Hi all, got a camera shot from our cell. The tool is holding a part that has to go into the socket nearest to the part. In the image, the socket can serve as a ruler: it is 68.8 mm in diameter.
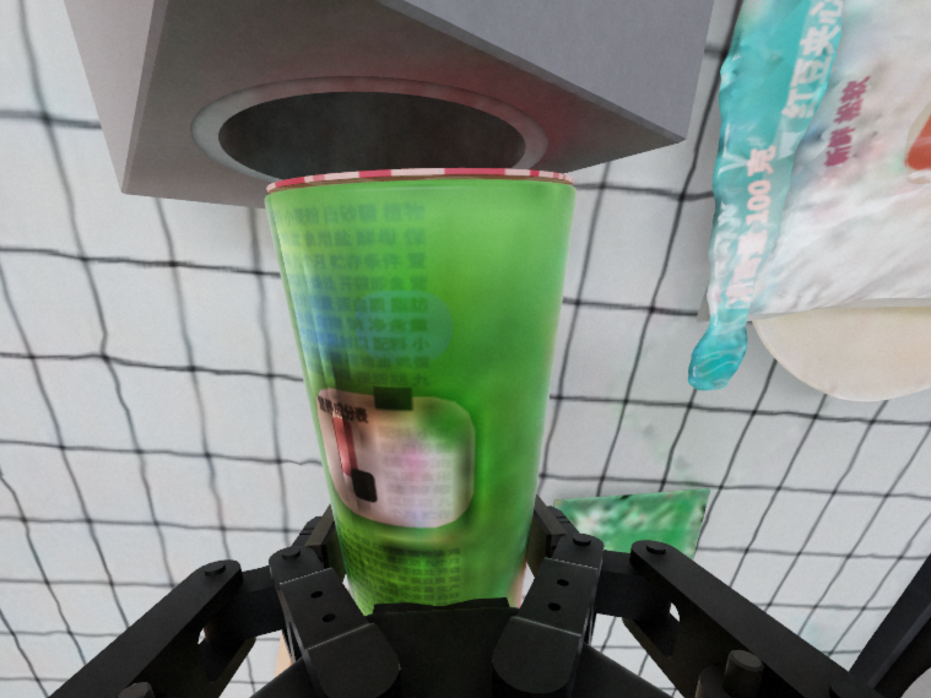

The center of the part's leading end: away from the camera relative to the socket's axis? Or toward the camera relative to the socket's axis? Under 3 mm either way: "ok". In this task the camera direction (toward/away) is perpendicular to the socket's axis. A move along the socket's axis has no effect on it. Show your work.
Leading end at [422, 187], socket at [379, 158]
Gap along the axis ≈ 7.6 mm
Pushed straight in, it lands at [420, 144]
Its miss has a component of 14.3 px toward the camera
Scale that way ≈ 1.44 px/mm
Offset = 14.3 / 1.44 = 9.9 mm
Final answer: toward
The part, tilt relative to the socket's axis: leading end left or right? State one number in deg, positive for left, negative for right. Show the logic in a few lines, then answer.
Leading end at [422, 187]
50 mm back along its center line: [430, 397]
If it were straight, that would be at [428, 404]
The difference has a component of 3.7 px right
At about 3.47 px/mm, that's 3.7 / 3.47 = 1.1 mm
Its rear end leans asin(1.1 / 50) = 1° that way, so its leading end points left
Final answer: 1
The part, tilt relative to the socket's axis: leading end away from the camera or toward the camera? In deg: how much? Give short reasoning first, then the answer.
If it were straight, the part would be seen about 79° from end-on
It's seen about 86° from end-on
Its rear end leans 86 - 79 = 7° away from the camera, so its leading end points toward the camera
Final answer: toward, 7°
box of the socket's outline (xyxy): [219, 91, 525, 192]
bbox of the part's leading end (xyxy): [266, 167, 574, 198]
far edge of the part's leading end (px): [417, 197]
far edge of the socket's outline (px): [386, 192]
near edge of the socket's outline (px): [366, 91]
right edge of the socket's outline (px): [521, 159]
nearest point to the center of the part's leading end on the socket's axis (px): [382, 197]
